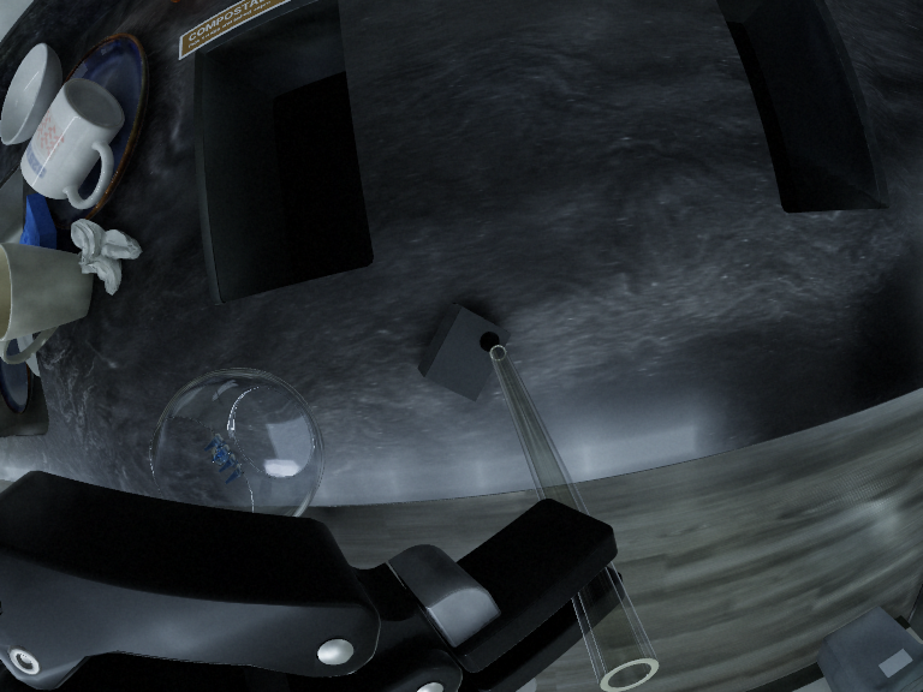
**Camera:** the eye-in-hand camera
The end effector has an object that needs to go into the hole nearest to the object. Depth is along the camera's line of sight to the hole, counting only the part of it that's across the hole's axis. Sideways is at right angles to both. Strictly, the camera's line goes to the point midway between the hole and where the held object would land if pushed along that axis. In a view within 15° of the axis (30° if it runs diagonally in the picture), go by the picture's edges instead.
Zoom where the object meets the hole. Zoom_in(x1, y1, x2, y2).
zoom_in(430, 300, 560, 430)
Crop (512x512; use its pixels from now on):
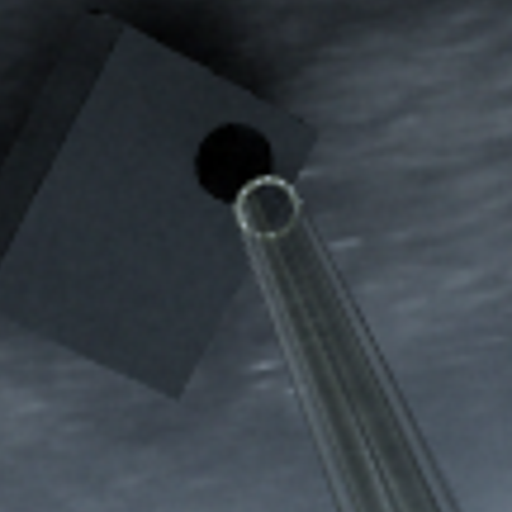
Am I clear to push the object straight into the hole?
Not yet. Swing the object's back end 10° toward the top of the picture and 9° to the far side, pivoting on its leading end. Move the object 3.9 mm toward the top of the picture and 7.1 mm to the near side. Then push it straight in.
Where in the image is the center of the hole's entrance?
x=234, y=163
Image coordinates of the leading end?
x=267, y=208
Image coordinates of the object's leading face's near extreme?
x=237, y=192
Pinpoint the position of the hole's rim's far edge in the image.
x=268, y=180
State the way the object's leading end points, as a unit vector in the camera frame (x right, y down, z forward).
[-0.03, -0.24, 0.97]
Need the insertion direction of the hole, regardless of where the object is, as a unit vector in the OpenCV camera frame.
[-0.24, -0.15, 0.96]
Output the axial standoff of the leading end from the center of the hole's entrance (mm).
2.3 mm
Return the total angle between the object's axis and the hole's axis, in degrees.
13°
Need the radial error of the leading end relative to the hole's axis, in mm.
8.1 mm
